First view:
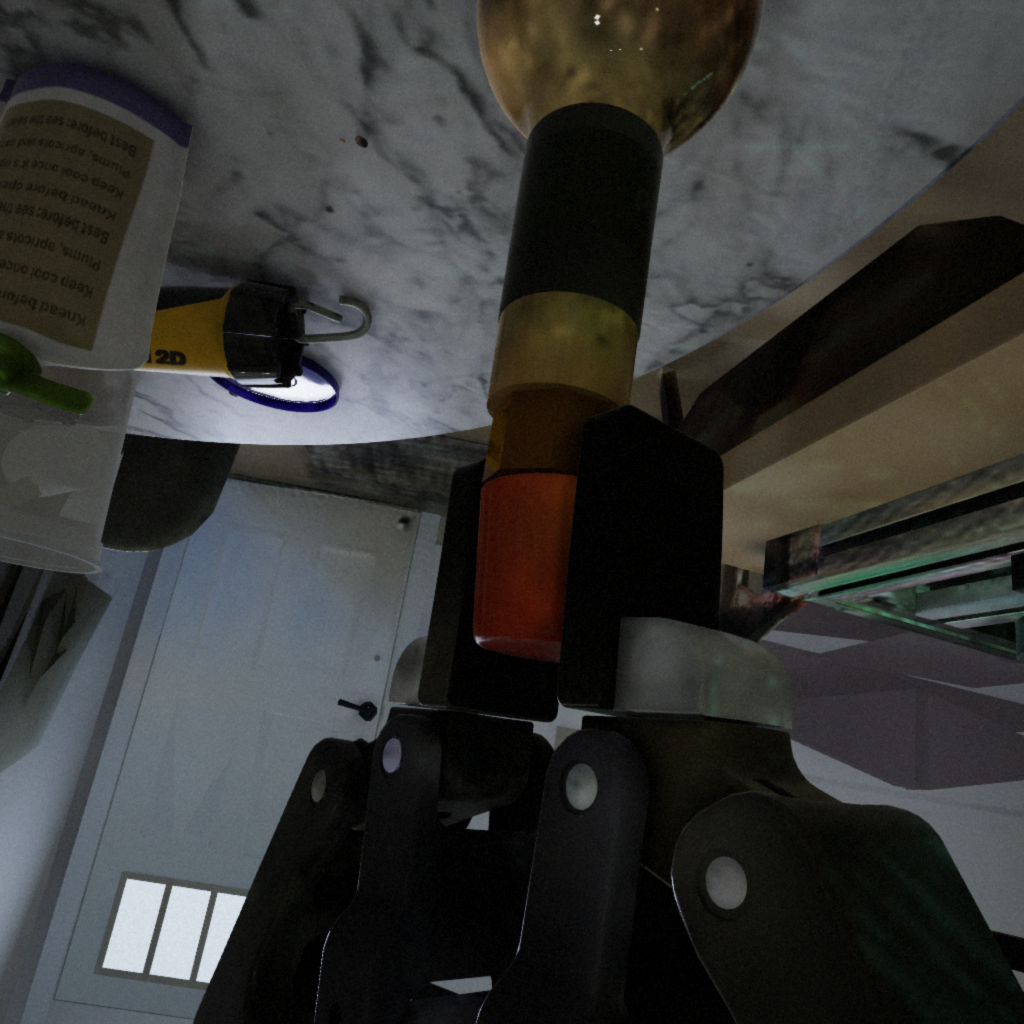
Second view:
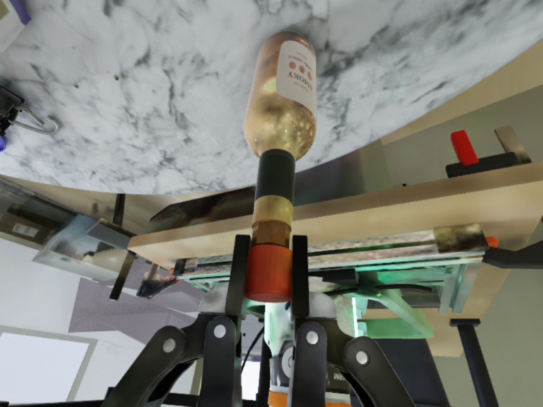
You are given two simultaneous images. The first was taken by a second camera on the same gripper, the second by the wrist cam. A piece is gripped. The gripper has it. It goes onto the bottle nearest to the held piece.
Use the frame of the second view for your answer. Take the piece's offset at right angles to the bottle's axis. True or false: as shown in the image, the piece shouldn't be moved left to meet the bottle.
False
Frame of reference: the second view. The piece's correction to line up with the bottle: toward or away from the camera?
Toward
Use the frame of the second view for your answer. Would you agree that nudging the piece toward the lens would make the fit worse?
No
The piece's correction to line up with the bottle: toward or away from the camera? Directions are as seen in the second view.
Toward
